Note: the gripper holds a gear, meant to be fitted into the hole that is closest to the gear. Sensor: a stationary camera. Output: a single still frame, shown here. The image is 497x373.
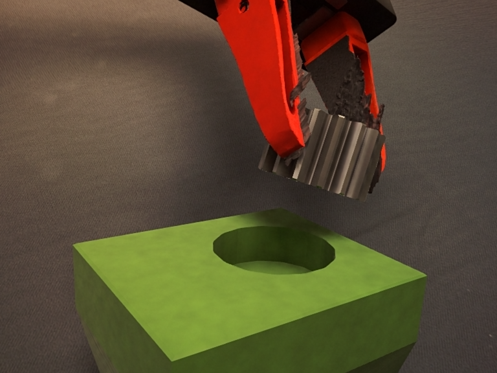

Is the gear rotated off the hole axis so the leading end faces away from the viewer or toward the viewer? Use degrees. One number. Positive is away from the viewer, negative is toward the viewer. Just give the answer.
-15
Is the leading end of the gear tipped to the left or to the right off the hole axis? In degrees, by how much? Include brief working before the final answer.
Leading end at x=310, y=185
20 mm back along its center line: x=326, y=135
If it were straight, that would be at x=314, y=133
The difference has a component of 12.3 px to the right
At about 2.67 px/mm, that's 12.3 / 2.67 = 4.6 mm
Its tail end leans asin(4.6 / 20) = 13° that way, so its leading end points to the left
So: Left, 13°
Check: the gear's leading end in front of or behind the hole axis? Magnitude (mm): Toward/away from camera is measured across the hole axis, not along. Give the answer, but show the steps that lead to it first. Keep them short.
Leading end at x=310, y=185, hole at x=273, y=247
Gap along the axis ≈ 18.6 mm
Pushed straight in, it lands at x=306, y=230
Its miss has a component of 19.6 px away from the viewer
Scale that way ≈ 0.97 px/mm
Offset = 19.6 / 0.97 = 20.2 mm
So: Behind, 20.2 mm
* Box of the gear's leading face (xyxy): [257, 168, 364, 202]
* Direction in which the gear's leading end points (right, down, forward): [-0.30, 0.95, 0.04]
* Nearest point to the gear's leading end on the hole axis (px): x=277, y=197
